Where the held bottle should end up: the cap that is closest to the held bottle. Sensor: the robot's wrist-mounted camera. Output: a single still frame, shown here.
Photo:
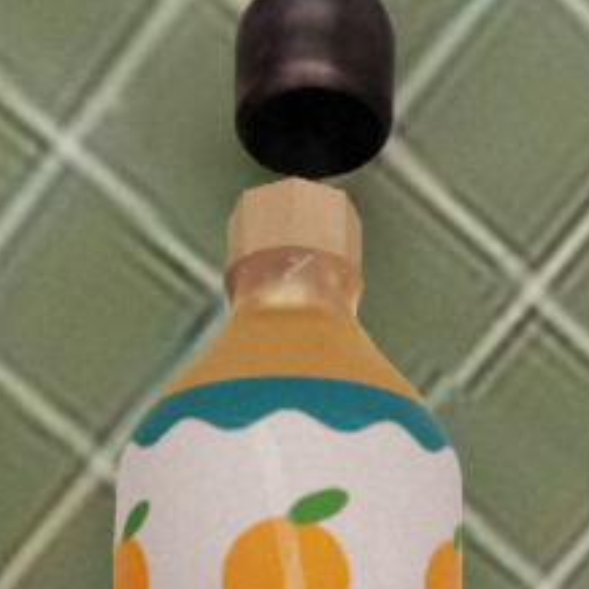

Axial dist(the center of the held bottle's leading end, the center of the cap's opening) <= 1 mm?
no

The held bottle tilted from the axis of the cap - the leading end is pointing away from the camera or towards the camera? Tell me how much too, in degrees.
5° away

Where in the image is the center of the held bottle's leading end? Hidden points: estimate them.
(294, 222)

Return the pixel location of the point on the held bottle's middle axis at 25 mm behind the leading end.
(291, 359)

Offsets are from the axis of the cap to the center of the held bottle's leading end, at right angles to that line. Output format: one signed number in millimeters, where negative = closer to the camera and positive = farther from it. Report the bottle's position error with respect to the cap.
-4.8

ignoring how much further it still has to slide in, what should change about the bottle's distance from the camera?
make it farther

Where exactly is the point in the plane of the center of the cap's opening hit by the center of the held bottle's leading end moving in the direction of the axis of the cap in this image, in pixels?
(296, 120)

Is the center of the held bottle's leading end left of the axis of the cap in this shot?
yes

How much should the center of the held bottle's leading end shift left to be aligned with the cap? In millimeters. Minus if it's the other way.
-3.2

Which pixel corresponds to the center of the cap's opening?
(313, 136)

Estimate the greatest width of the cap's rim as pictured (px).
140

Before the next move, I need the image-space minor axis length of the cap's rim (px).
87
